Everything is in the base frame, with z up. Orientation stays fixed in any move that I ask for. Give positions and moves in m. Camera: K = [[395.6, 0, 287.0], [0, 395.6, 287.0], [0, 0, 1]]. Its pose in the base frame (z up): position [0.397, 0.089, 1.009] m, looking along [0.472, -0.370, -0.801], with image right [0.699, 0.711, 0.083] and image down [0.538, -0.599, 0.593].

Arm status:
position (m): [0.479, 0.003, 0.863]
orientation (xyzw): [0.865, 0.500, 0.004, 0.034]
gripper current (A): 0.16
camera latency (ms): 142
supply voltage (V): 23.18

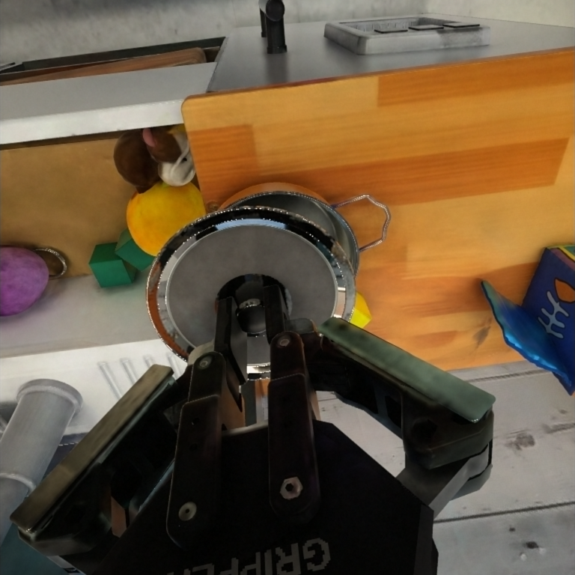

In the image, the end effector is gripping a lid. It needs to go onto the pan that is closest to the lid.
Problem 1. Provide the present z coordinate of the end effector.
0.863

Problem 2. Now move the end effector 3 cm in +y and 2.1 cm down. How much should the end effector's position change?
[0.000, 0.030, -0.021]

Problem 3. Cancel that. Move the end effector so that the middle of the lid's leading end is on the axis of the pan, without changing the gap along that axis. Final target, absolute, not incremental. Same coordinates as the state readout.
[0.499, 0.004, 0.863]
